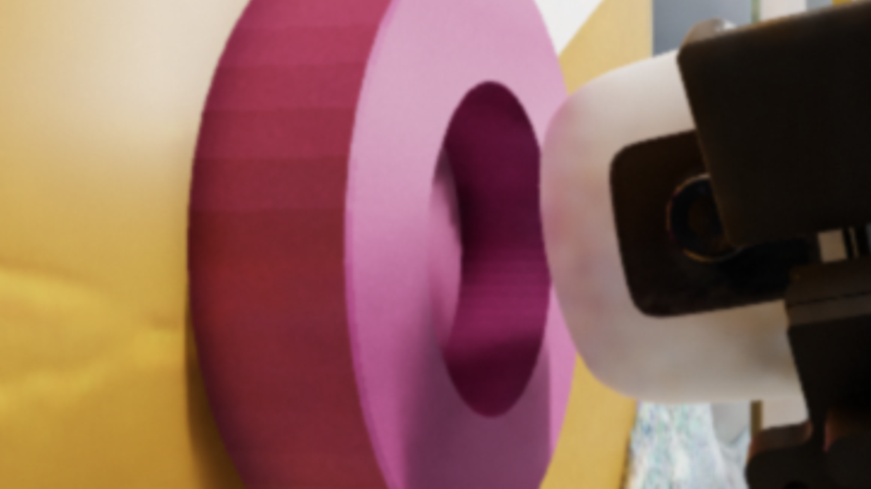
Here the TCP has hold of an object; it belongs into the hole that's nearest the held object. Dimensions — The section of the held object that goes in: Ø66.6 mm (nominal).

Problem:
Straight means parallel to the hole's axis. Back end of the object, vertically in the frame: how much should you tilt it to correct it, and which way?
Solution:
9.9°, down
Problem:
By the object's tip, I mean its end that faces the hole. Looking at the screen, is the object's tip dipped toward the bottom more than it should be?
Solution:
Yes
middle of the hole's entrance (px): (499, 249)
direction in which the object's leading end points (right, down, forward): [-0.97, 0.17, 0.19]
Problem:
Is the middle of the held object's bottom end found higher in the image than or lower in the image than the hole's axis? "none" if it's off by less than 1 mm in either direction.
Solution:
none
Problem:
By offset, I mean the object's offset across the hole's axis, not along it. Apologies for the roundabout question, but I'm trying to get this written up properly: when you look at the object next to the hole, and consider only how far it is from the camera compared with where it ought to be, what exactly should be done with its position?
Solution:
Move it farther from the camera
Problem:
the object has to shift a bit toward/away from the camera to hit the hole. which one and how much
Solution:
away, 5.6 mm
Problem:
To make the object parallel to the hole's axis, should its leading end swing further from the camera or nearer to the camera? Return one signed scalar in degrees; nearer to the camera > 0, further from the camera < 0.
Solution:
1.0
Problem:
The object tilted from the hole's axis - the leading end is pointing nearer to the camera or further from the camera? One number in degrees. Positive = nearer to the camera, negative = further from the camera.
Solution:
-1.0
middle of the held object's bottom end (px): (589, 248)
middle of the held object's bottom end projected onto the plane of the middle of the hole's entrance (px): (489, 248)
